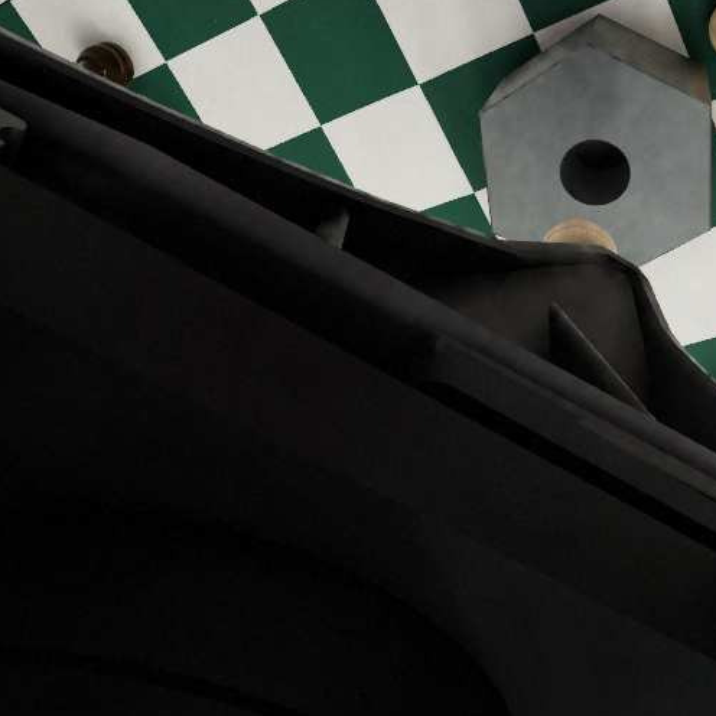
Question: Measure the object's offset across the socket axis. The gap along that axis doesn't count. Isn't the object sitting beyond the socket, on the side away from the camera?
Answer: Yes
